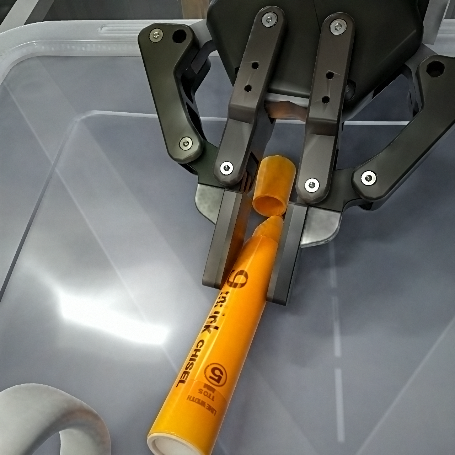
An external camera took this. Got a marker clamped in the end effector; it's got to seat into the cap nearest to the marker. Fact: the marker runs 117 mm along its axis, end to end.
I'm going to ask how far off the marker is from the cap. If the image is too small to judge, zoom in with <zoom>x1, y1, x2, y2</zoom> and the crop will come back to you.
<zoom>200, 170, 330, 300</zoom>
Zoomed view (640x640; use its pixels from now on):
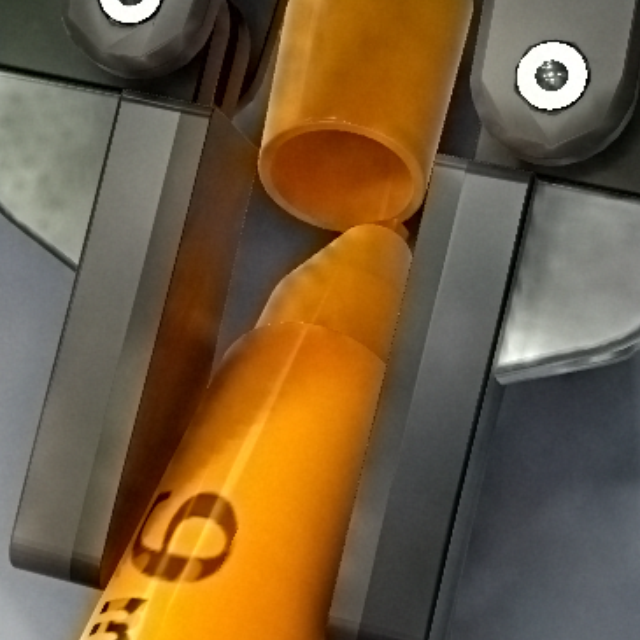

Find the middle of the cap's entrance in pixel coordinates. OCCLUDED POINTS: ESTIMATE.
(341, 178)

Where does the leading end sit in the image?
(384, 224)

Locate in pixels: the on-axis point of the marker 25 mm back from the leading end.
(310, 392)

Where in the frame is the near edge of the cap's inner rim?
(350, 131)

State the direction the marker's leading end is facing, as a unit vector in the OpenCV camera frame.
[0.33, -0.59, 0.73]

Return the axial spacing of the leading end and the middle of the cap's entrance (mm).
4.2

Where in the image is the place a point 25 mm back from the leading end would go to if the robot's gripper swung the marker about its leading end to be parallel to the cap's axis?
(339, 442)

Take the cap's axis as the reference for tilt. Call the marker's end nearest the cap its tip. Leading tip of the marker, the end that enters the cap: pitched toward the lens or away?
Away

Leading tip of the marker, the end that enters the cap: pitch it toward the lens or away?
Toward the lens

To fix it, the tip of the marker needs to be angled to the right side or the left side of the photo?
It needs to be angled to the left side.

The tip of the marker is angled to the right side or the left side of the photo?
It is angled to the right side.

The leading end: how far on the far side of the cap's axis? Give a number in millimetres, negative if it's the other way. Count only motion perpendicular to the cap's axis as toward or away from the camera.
+0.2
